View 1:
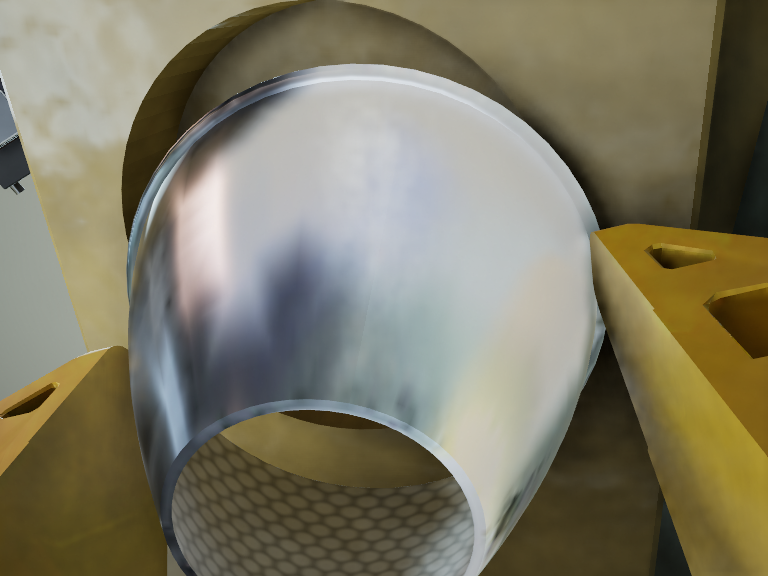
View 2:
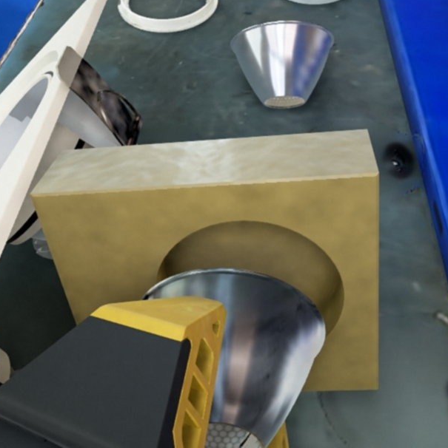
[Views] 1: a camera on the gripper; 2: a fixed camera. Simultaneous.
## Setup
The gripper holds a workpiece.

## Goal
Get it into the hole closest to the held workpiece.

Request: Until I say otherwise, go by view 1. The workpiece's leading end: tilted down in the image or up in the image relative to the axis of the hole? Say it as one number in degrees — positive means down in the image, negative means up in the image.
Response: 0
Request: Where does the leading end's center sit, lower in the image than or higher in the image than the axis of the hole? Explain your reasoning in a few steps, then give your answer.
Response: Leading end at (363, 313), hole at (326, 245)
Gap along the axis ≈ 9.3 mm
Pushed straight in, it lands at (377, 289)
Its miss has a component of 39.2 px down in the image
Scale that way ≈ 5.35 px/mm
Offset = 39.2 / 5.35 = 7.3 mm
=> lower
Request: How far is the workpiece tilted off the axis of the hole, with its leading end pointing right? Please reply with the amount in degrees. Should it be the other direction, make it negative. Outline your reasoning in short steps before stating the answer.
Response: Leading end at (363, 313)
30 mm back along its center line: (341, 433)
If it were straight, that would be at (301, 429)
The difference has a component of 38.7 px right
At about 8.22 px/mm, that's 38.7 / 8.22 = 4.7 mm
Its rear end leans asin(4.7 / 30) = 9° that way, so its leading end points left
=> -9
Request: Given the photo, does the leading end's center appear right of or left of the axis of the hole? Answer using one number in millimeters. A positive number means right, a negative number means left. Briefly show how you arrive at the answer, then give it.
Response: Leading end at (363, 313), hole at (326, 245)
Gap along the axis ≈ 9.3 mm
Pushed straight in, it lands at (377, 289)
Its miss has a component of 50.3 px right
Scale that way ≈ 5.66 px/mm
Offset = 50.3 / 5.66 = 8.9 mm
=> 8.9
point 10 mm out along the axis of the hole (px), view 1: (307, 268)
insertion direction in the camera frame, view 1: [0.22, -0.42, 0.88]
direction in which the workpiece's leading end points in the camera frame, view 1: [0.06, -0.43, 0.90]
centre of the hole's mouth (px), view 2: (249, 297)
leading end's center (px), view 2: (229, 330)
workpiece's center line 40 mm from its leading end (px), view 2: (219, 429)
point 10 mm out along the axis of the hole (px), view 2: (247, 315)
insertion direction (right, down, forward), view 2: [0.06, -0.49, 0.87]
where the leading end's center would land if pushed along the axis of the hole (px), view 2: (231, 313)
